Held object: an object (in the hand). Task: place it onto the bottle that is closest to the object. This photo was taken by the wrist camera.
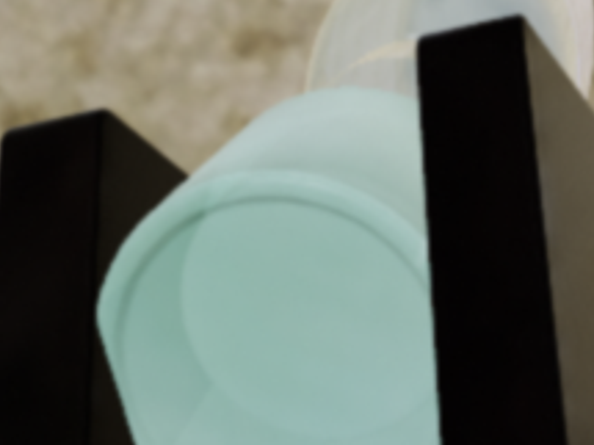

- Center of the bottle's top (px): (397, 163)
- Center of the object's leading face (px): (360, 243)
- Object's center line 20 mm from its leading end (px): (283, 361)
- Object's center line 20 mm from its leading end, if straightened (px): (301, 323)
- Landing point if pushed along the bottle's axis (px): (408, 179)
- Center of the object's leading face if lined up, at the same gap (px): (347, 224)
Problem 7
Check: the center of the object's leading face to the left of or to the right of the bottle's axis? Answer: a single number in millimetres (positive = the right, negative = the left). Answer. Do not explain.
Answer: +1.0
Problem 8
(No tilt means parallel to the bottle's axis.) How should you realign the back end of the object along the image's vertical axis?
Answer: Tilt it up
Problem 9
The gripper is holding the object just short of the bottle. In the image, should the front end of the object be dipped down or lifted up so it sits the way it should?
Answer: down
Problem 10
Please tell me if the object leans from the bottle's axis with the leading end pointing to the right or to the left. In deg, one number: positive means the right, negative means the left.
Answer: +3.4
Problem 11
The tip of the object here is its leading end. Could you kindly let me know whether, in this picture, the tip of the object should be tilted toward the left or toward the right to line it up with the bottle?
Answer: The tip should be tilted toward the left.
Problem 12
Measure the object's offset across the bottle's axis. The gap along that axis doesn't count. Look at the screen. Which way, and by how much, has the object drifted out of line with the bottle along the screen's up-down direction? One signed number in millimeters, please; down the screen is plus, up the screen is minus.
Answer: +1.4 mm
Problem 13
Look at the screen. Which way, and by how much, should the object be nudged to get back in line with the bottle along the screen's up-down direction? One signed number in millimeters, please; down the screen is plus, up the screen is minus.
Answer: -1.4 mm
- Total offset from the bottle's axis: 1.7 mm
